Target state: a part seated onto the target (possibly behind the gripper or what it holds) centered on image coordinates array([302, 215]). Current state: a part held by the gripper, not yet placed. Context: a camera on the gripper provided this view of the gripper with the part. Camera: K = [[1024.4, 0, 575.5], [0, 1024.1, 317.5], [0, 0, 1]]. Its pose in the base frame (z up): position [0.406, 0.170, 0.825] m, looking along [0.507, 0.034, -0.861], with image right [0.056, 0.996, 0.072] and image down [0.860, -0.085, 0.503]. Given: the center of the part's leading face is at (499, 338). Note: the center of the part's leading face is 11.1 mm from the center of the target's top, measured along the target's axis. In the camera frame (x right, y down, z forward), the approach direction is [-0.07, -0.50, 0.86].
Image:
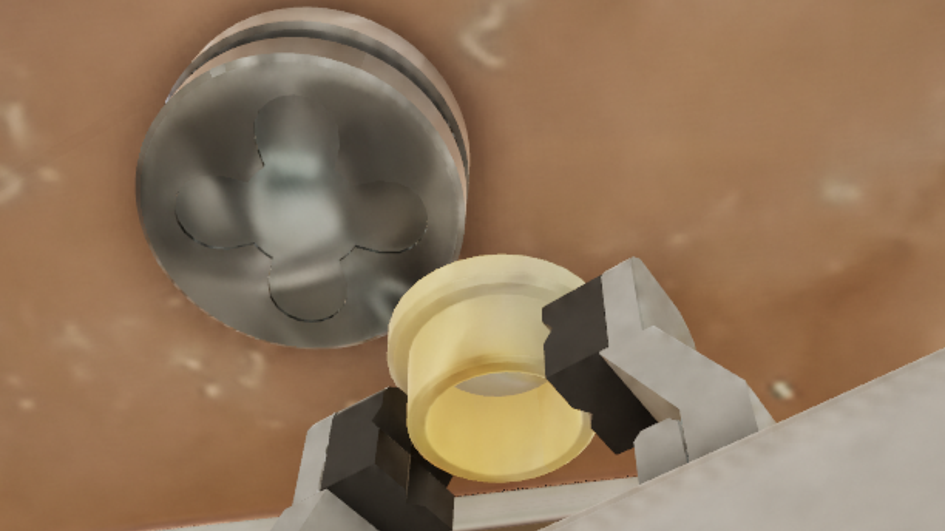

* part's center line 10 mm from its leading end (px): (502, 386)
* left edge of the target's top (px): (132, 186)
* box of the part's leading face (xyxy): [387, 254, 607, 411]
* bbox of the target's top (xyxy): [132, 55, 464, 352]
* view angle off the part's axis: 44.5°
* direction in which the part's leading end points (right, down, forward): [-0.10, -0.68, 0.72]
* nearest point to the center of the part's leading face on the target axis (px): (290, 247)
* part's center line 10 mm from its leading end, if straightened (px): (499, 374)
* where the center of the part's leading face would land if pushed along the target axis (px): (498, 303)
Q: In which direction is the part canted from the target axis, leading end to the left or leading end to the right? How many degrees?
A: 4.5° left
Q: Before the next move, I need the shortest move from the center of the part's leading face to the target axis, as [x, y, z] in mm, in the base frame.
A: [-18.3, -28.4, 0.0]
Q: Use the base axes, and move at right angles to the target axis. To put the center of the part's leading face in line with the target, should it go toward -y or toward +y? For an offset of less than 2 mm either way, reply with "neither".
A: -y
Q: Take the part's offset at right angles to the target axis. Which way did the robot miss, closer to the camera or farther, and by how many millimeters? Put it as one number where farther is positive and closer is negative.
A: +9.7 mm
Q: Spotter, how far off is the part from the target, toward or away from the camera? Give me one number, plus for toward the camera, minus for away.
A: -9.7 mm
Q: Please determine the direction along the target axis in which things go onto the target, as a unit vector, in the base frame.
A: [0.00, 0.00, -1.00]
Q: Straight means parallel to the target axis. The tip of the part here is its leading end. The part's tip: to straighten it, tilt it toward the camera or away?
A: Away, by 12.5°.
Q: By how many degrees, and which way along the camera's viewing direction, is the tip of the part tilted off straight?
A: 12.5° toward the camera
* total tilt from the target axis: 13.3°
